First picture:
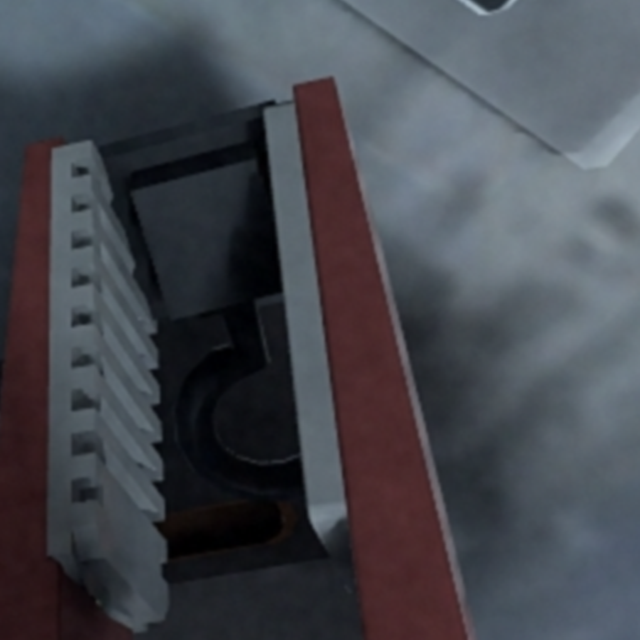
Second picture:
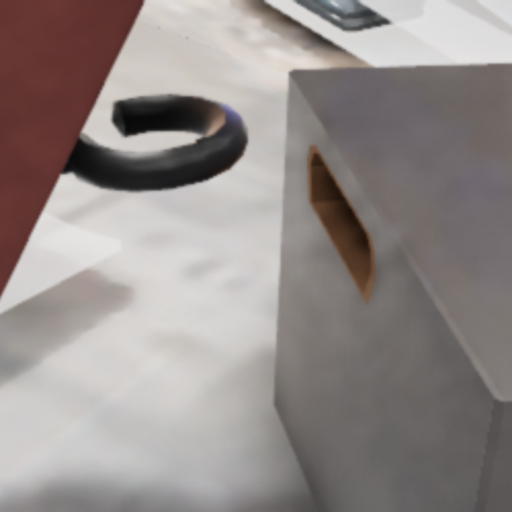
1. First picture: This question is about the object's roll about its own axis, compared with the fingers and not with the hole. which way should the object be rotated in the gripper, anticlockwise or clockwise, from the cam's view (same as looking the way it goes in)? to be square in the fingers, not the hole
clockwise
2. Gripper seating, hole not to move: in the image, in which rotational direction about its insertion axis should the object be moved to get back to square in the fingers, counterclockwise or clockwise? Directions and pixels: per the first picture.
Clockwise
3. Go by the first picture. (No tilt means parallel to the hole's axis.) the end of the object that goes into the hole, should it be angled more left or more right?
right
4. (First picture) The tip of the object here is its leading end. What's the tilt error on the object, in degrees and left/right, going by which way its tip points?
2° left
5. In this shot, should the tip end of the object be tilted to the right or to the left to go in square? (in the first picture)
It should be tilted to the right.
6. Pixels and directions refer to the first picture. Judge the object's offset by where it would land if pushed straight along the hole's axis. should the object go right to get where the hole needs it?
no
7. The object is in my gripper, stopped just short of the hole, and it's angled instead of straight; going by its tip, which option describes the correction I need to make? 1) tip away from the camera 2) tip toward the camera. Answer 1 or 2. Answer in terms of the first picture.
1
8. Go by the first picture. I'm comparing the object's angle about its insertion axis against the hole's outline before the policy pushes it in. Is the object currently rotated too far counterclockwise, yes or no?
Yes.
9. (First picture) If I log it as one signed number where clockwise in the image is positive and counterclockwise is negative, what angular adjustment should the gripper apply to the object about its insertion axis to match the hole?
5°
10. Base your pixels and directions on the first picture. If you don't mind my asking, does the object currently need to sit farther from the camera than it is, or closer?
farther
